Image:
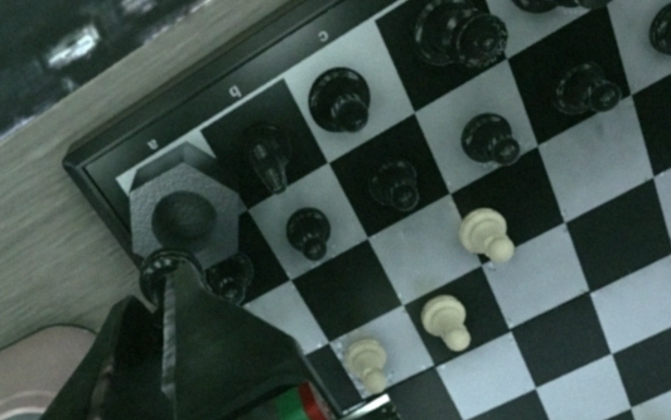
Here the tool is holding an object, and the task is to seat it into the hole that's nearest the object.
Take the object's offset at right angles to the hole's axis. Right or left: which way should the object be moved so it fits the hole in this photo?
right

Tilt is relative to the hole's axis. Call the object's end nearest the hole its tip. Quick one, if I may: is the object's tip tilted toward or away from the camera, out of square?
Toward

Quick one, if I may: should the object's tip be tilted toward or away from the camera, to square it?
Away

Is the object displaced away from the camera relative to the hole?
Yes

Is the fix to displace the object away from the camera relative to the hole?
No
